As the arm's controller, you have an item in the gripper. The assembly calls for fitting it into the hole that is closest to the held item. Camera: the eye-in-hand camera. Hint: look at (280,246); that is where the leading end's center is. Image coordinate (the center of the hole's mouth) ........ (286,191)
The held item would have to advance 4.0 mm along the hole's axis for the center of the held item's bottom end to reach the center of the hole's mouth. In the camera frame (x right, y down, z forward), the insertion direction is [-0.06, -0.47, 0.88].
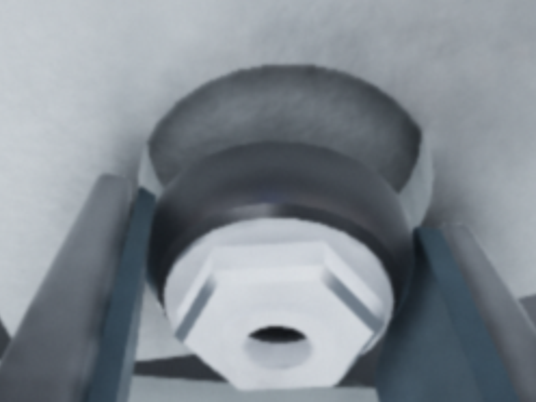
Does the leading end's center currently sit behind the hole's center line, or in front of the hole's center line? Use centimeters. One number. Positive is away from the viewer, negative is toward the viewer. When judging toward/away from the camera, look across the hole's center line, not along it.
0.47
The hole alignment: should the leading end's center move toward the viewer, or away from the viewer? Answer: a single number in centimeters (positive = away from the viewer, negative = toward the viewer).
-0.47
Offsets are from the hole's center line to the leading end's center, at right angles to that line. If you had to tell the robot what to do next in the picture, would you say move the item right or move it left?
I'd say move it right.
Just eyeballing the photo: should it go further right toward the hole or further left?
It should go further right.
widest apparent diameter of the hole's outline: 295 px
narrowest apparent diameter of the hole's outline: 230 px
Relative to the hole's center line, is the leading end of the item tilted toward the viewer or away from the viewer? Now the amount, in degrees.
toward, 1°
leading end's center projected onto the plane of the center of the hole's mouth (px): (279,223)
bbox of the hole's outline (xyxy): [138, 64, 433, 294]
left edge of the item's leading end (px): (149,245)
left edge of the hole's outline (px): (139,193)
